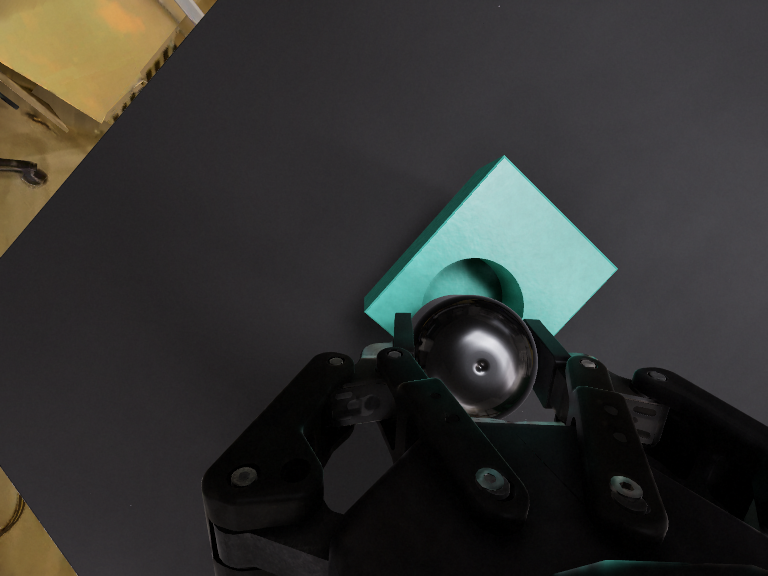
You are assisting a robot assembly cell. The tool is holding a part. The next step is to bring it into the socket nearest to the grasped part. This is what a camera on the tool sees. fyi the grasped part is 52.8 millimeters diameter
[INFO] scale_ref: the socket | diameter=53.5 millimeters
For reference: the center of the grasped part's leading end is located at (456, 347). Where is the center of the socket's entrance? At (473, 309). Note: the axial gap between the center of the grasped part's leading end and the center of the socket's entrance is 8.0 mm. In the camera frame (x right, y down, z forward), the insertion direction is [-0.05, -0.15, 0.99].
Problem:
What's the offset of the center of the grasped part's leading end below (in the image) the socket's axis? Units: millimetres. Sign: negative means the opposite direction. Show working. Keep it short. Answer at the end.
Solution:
Leading end at (456, 347), socket at (473, 309)
Gap along the axis ≈ 8.0 mm
Pushed straight in, it lands at (452, 342)
Its miss has a component of 32.5 px toward the bottom of the picture
Scale that way ≈ 1.88 px/mm
Offset = 32.5 / 1.88 = 17.3 mm
Answer: 17.3

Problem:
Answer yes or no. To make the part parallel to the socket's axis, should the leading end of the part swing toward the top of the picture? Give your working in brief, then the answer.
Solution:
Leading end at (456, 347)
50 mm back along its center line: (479, 365)
If it were straight, that would be at (489, 389)
The difference has a component of 23.1 px toward the top of the picture
At about 2.6 px/mm, that's 23.1 / 2.6 = 8.9 mm
Its rear end leans asin(8.9 / 50) = 10° that way, so its leading end points toward the bottom of the picture
Answer: Yes

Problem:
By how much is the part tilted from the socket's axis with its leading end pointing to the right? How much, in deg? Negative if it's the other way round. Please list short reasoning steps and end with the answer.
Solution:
Leading end at (456, 347)
50 mm back along its center line: (479, 365)
If it were straight, that would be at (489, 389)
The difference has a component of 10.4 px to the left
At about 2.69 px/mm, that's 10.4 / 2.69 = 3.9 mm
Its rear end leans asin(3.9 / 50) = 4° that way, so its leading end points to the right
Answer: 4

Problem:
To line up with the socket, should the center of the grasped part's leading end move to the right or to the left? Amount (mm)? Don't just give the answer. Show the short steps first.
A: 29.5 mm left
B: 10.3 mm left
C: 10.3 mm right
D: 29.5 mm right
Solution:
Leading end at (456, 347), socket at (473, 309)
Gap along the axis ≈ 8.0 mm
Pushed straight in, it lands at (452, 342)
Its miss has a component of 19.5 px to the left
Scale that way ≈ 1.9 px/mm
Offset = 19.5 / 1.9 = 10.3 mm
Answer: C

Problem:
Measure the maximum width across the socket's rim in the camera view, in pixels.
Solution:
104 px

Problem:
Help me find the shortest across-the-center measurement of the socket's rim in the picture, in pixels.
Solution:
99 px

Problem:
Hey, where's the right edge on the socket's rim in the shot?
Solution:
(523, 309)

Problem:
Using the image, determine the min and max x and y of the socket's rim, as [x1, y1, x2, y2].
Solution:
[421, 257, 523, 359]

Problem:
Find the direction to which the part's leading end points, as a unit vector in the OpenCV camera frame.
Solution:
[0.03, 0.03, 1.00]
